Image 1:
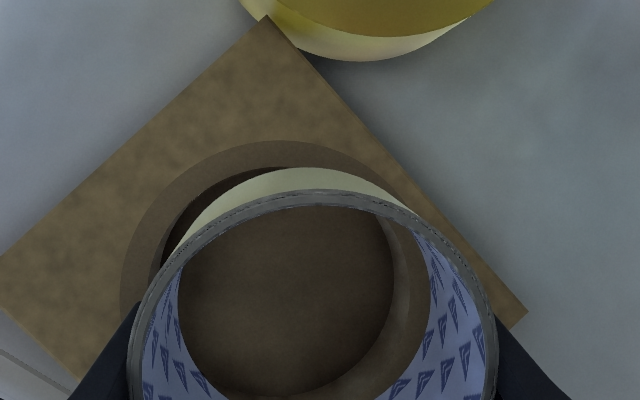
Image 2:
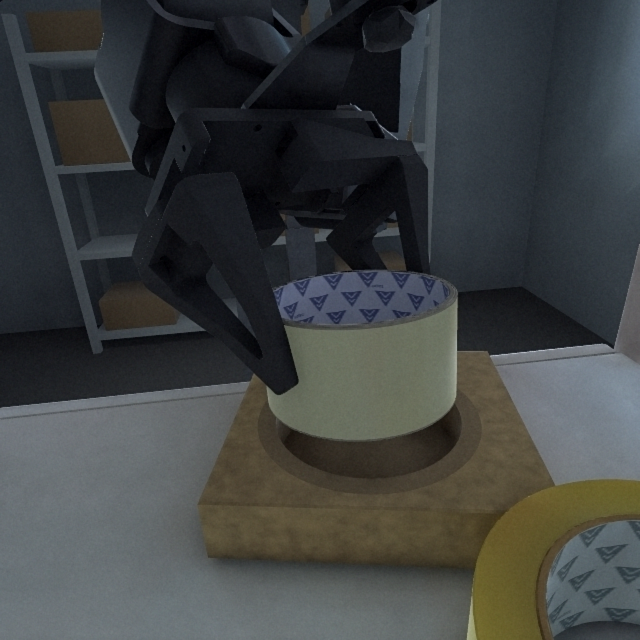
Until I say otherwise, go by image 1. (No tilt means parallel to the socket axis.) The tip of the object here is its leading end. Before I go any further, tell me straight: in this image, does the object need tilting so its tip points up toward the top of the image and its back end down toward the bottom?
No
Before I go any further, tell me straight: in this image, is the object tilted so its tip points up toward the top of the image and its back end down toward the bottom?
Yes
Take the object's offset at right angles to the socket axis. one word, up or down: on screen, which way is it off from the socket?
up
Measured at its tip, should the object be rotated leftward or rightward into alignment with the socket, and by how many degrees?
Leftward, 2°
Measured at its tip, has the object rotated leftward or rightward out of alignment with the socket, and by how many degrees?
Rightward, 2°
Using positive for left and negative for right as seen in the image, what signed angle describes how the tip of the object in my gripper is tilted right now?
-2°
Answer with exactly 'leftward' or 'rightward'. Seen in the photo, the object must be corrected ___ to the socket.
leftward
